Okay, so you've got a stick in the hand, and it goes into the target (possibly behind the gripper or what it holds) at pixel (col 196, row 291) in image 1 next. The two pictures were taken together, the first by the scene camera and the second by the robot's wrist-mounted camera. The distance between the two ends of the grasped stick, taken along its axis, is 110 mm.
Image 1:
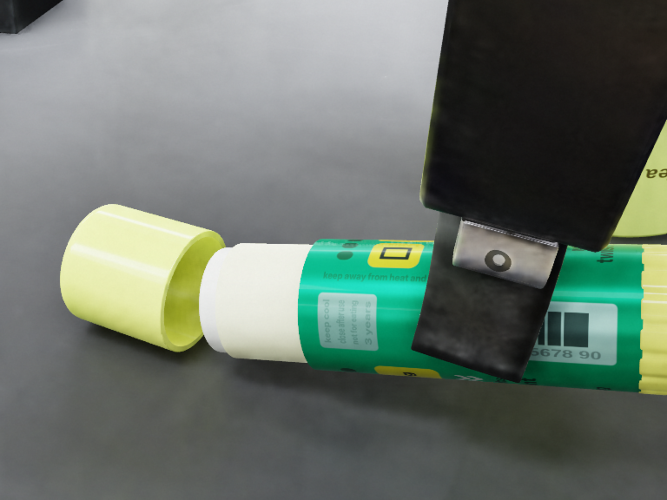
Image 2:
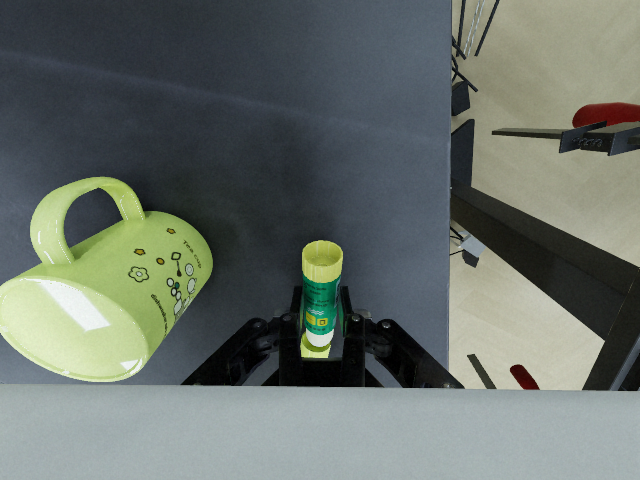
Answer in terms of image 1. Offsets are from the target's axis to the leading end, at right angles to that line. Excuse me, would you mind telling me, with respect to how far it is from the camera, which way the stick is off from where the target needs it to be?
Too near the camera
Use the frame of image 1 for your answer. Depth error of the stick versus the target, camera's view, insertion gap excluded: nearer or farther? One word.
nearer
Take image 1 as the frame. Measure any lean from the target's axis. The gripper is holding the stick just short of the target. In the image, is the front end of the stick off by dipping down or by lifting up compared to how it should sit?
down
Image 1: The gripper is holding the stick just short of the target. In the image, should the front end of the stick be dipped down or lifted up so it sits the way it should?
up
